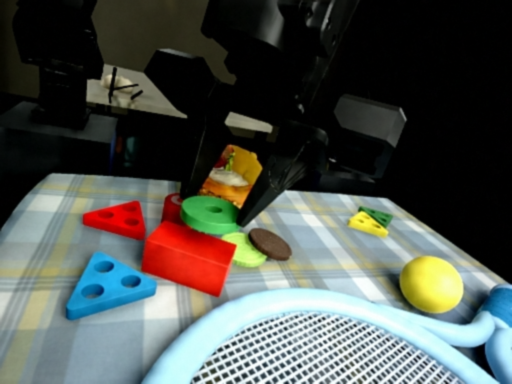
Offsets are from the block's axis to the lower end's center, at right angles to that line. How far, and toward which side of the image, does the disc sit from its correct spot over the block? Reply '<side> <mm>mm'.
right 8.1mm
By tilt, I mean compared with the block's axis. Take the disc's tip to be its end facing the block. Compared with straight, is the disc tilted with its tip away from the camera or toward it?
It's tilted with its tip toward the camera.
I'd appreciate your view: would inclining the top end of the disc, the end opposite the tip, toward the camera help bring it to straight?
Yes
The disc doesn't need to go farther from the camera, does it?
No, it doesn't.
